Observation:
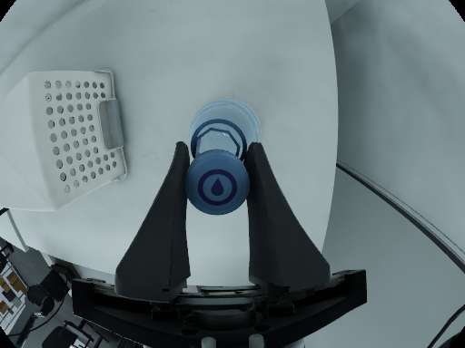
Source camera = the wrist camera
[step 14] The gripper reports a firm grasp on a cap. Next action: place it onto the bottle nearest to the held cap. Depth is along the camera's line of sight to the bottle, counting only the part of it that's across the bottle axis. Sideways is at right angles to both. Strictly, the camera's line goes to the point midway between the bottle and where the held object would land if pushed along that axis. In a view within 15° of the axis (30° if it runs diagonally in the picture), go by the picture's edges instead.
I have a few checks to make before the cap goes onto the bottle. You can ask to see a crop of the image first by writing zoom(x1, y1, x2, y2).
zoom(160, 100, 310, 250)
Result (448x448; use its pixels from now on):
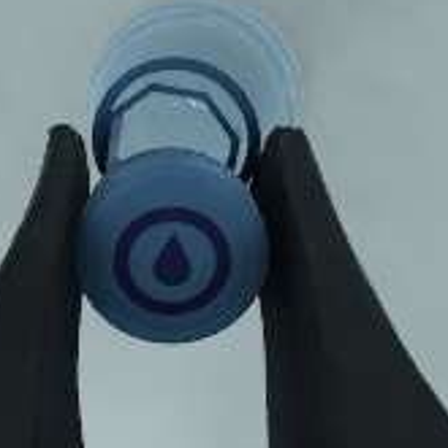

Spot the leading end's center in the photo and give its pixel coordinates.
(170, 234)

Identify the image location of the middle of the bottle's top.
(167, 154)

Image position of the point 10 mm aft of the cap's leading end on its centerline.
(171, 255)

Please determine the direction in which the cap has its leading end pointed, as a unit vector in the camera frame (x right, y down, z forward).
[-0.10, -0.32, 0.94]

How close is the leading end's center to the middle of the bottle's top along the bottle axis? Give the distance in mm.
Unclear from nearly end-on: roughly 0 to 11 mm. A look from the side would help.

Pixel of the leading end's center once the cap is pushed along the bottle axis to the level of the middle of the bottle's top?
(172, 228)

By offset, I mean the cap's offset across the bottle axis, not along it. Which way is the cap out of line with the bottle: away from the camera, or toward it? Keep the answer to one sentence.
It is out of line away from the camera.

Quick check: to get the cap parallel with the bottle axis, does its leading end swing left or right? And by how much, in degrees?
6.8 degrees right

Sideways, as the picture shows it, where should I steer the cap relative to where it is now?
Further left

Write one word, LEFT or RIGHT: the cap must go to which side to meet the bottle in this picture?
LEFT

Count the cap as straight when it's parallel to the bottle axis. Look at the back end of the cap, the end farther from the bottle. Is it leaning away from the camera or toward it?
Toward it

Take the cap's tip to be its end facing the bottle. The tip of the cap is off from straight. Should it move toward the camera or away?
toward
